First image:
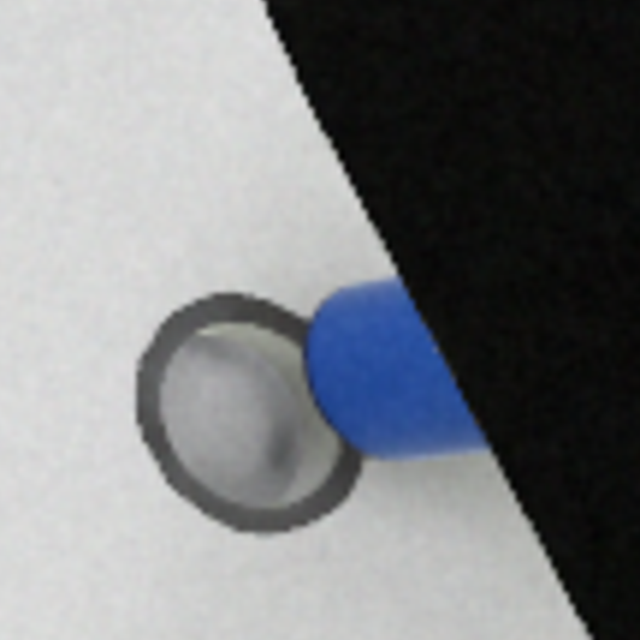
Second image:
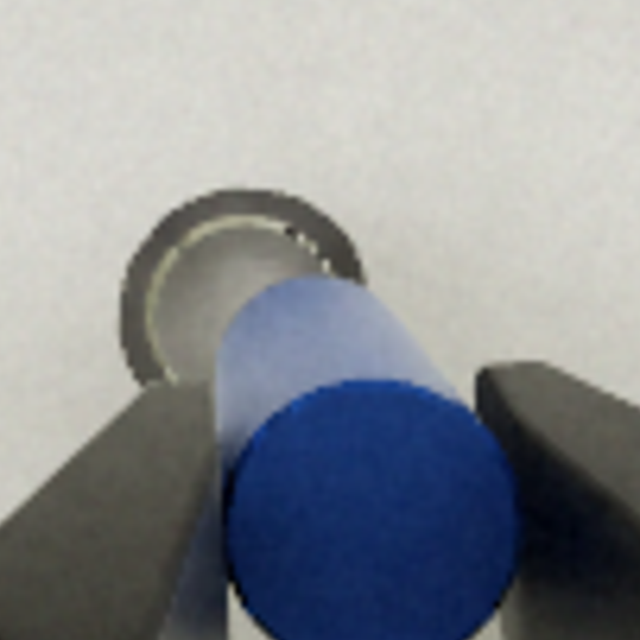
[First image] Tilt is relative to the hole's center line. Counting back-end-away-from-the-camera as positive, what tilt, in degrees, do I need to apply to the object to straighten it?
-10.7 degrees

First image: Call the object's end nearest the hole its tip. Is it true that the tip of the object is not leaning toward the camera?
No

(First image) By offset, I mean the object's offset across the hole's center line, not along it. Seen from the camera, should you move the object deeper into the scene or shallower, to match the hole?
Shallower
